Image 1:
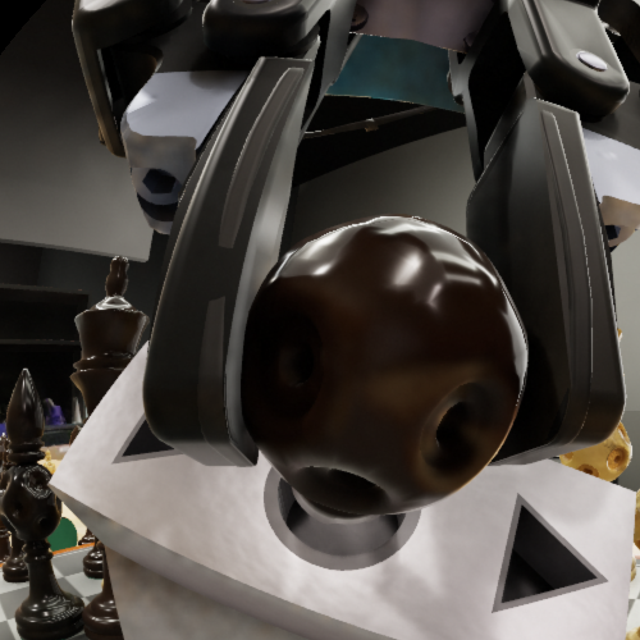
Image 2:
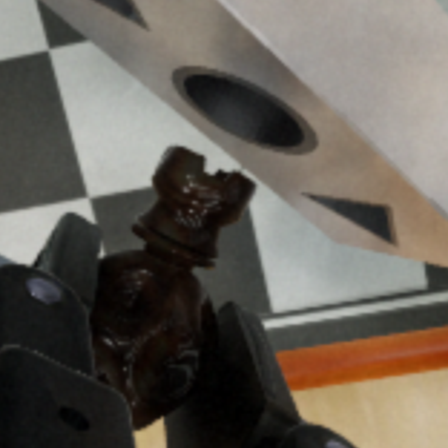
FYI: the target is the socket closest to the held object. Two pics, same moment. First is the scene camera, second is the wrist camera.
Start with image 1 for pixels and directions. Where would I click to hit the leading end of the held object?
(343,473)
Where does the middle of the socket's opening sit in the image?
(343,492)
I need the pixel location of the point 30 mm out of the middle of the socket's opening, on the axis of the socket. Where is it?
(351,371)
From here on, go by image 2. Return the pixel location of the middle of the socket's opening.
(242,112)
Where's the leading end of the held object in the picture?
(213,162)
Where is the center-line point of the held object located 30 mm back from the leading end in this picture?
(135,335)
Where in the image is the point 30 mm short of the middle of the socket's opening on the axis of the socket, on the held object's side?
(158,275)
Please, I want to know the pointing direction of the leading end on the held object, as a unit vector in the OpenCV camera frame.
[0.42, -0.89, 0.18]
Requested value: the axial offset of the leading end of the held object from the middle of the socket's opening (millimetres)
10 mm
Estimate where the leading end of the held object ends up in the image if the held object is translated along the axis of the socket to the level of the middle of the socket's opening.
(238,113)
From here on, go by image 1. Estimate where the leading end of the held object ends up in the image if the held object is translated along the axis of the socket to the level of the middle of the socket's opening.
(342,502)
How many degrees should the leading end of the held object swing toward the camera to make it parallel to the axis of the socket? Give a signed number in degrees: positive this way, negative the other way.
10.0
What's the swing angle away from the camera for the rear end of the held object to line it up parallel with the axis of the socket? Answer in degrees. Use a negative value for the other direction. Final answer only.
10.0
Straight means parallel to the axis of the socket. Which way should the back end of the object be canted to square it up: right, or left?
It should be canted left.
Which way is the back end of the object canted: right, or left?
It's canted right.
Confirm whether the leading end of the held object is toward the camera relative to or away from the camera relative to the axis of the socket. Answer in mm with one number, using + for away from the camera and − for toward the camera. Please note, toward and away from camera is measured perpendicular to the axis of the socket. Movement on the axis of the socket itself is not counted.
-2
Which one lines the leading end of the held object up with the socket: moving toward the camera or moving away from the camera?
Away
